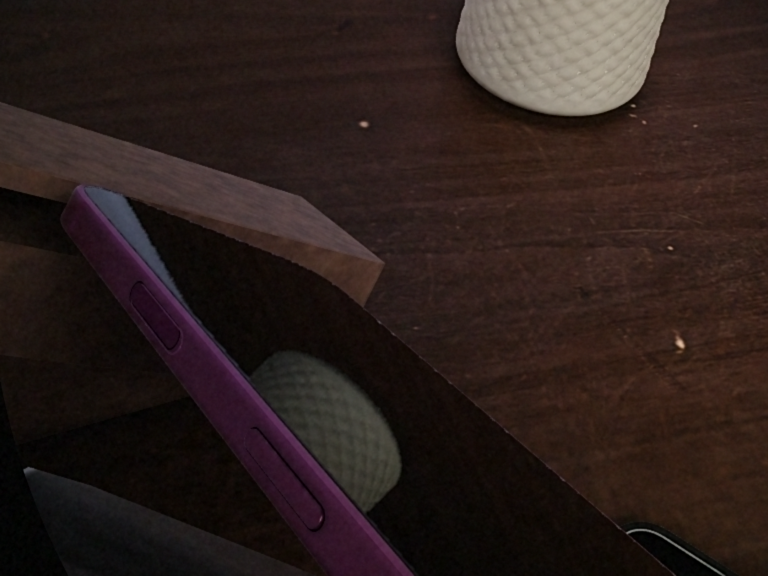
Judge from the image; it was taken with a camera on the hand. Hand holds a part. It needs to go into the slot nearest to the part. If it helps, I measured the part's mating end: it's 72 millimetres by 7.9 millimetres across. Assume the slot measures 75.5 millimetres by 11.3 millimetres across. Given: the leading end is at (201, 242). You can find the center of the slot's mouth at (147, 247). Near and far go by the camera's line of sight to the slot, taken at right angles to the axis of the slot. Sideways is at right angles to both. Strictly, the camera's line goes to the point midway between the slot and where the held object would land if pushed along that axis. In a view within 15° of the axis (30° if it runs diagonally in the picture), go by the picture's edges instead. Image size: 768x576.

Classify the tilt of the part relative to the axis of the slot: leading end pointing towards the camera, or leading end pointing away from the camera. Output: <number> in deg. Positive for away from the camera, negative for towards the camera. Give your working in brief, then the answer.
If it were straight, the part would be seen about 36° from end-on
It's seen about 35° from end-on
Its rear end leans 36 - 35 = 1° towards the camera, so its leading end points away from the camera
Answer: 1
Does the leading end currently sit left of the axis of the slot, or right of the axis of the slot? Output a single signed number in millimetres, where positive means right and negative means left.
9.6
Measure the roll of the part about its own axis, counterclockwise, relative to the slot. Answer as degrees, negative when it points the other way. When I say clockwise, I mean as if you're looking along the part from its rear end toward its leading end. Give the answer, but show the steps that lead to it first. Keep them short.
Across its leading end, its midline runs from (192, 257) to (209, 226)
Matched to the slot, that would run from (194, 257) to (207, 226)
So it's rolled about 6° clockwise
Answer: -6
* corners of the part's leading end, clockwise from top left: (92, 180), (303, 264), (288, 291), (74, 214)
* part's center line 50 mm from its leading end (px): (315, 356)
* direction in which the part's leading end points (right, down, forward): [-0.56, -0.45, 0.69]
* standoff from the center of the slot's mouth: 12.8 mm
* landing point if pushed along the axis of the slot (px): (177, 218)
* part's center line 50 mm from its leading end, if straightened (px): (316, 360)
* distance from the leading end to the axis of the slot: 9.6 mm
